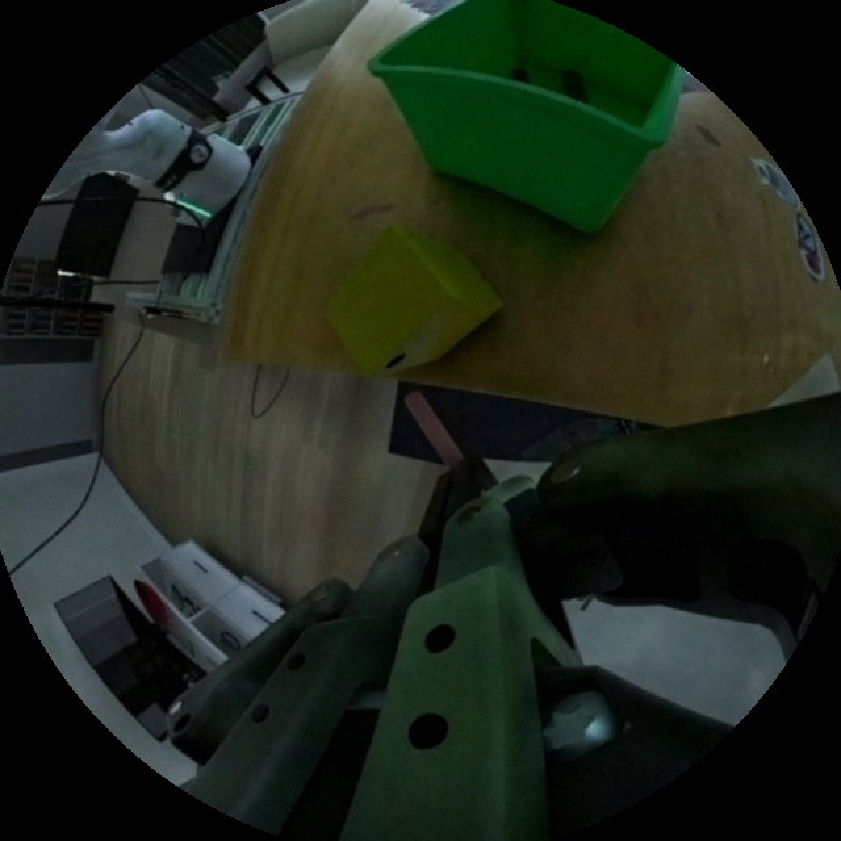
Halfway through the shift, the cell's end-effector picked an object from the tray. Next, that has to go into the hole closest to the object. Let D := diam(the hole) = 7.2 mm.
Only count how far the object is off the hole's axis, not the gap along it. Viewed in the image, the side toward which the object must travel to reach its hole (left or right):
Right
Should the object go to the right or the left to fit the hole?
It should go to the right.
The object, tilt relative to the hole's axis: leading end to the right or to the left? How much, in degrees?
0 degrees
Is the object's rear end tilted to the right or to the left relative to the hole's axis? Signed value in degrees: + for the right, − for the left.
0
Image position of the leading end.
(410, 393)
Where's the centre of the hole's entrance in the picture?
(395, 361)
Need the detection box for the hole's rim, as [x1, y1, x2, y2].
[386, 354, 405, 368]
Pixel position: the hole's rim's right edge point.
(405, 355)
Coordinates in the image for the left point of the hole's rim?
(386, 367)
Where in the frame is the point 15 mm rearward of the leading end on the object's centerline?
(436, 433)
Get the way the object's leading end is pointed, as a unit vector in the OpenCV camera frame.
[-0.55, -0.83, 0.07]
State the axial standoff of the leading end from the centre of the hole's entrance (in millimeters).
11.6
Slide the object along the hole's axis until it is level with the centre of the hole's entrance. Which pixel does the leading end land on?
(390, 364)
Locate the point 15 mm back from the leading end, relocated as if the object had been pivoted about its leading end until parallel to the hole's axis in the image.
(436, 433)
